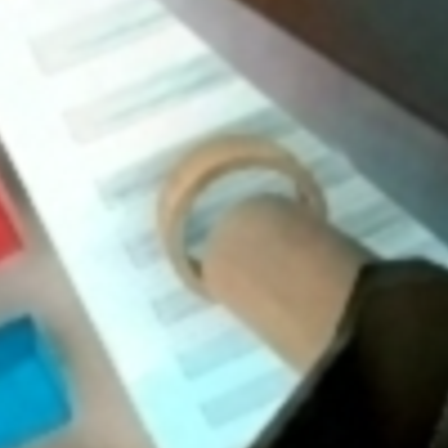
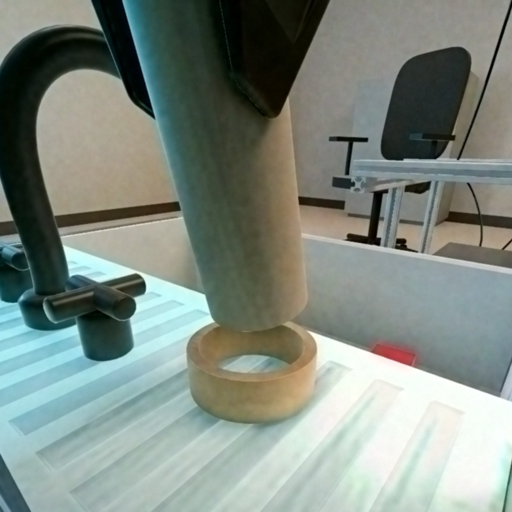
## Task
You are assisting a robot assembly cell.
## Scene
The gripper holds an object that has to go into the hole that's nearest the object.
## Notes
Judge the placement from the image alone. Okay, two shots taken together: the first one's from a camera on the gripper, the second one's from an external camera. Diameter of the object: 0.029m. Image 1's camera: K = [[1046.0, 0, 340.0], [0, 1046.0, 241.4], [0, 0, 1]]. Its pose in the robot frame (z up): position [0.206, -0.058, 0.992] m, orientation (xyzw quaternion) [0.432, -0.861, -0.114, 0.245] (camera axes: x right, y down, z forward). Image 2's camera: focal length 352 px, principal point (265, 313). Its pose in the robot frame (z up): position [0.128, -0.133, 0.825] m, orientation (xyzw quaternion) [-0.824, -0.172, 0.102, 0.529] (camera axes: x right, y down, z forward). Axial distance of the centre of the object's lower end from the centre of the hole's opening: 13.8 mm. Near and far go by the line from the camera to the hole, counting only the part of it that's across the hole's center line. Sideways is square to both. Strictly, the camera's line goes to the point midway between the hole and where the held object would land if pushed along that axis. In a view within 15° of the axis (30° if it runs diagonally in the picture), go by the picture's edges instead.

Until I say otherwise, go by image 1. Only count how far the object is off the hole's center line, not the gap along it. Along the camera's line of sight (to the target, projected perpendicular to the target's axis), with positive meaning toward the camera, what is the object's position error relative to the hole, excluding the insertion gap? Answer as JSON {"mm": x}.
{"mm": 1.8}

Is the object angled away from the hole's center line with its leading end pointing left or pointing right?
left

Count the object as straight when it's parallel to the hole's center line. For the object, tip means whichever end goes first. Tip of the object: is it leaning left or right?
Left.
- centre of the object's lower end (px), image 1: (259, 253)
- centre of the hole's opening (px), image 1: (250, 233)
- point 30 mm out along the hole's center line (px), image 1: (285, 289)
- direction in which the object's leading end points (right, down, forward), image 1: [-0.52, -0.34, 0.78]
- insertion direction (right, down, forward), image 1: [-0.32, -0.41, 0.85]
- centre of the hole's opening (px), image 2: (252, 342)
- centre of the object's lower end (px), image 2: (258, 302)
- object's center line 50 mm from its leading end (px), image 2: (222, 110)
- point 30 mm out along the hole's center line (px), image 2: (251, 248)
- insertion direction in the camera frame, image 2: [-0.01, 0.91, 0.42]
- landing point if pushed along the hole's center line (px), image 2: (258, 343)
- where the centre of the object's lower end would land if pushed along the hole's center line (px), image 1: (244, 229)

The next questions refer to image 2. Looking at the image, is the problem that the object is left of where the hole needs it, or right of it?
It's right of it.

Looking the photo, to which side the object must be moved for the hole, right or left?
Left
